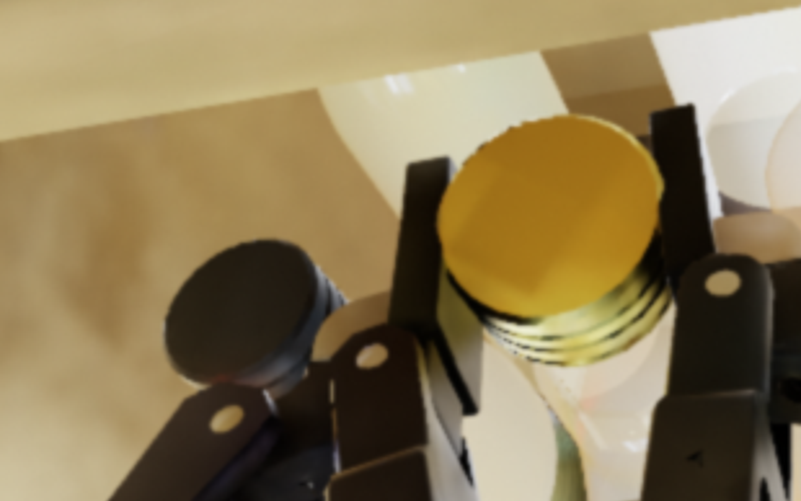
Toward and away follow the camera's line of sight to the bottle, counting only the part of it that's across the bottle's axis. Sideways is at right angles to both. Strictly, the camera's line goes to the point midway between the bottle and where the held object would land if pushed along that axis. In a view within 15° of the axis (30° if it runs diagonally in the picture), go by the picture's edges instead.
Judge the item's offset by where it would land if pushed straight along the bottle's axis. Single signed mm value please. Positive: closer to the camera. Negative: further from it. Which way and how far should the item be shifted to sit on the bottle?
2.0
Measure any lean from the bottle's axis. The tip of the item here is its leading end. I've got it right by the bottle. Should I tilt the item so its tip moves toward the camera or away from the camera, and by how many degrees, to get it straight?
Tip toward the camera, 10°
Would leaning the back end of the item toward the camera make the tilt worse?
Yes
